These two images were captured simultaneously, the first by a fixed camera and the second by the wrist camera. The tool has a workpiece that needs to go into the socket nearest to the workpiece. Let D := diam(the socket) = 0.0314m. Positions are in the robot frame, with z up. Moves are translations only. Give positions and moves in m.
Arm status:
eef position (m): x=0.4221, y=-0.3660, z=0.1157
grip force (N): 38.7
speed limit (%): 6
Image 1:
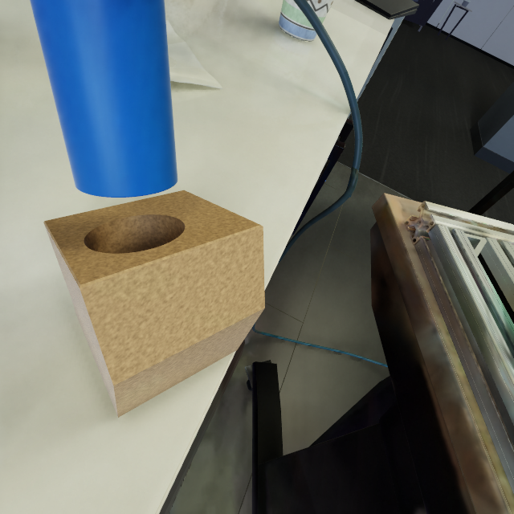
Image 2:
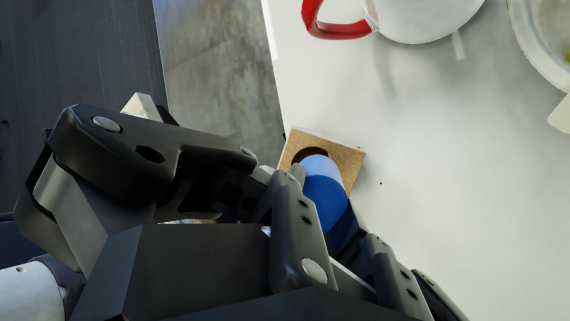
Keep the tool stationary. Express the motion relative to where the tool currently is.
x=0.0000, y=0.0000, z=0.0000
